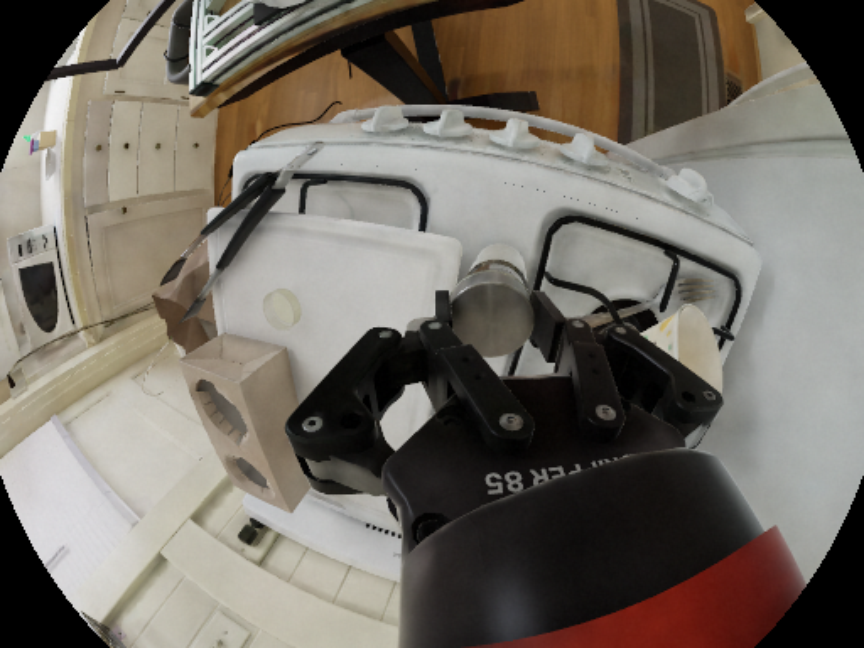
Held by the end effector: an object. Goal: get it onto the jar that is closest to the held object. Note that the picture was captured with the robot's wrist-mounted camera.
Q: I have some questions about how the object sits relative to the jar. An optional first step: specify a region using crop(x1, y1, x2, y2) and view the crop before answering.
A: crop(400, 230, 570, 400)
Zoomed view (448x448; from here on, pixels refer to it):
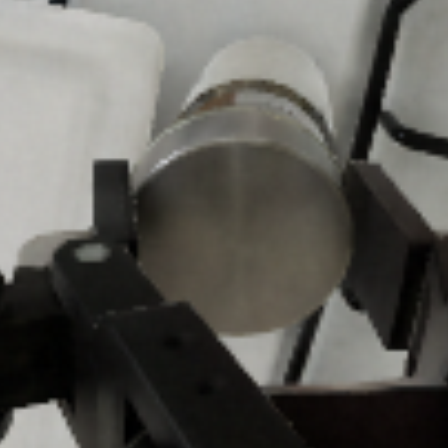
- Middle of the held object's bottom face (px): (236, 210)
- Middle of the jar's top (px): (247, 182)
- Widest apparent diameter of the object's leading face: 223 px
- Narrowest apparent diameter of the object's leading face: 195 px
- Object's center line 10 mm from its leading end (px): (238, 235)
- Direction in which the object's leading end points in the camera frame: [0.13, -0.53, 0.84]
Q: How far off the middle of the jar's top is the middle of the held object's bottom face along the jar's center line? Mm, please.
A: Hard to tell at this size: probably 12 to 32 mm. A closer look would settle it.
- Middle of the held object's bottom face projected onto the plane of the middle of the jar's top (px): (244, 173)
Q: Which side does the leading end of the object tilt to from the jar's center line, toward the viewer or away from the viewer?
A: Toward
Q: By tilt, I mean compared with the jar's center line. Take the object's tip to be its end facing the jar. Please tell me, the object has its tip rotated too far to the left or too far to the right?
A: Too far to the left.
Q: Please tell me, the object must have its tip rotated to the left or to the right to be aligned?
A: To the right.
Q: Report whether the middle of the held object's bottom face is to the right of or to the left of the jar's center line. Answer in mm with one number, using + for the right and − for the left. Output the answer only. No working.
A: -1.2
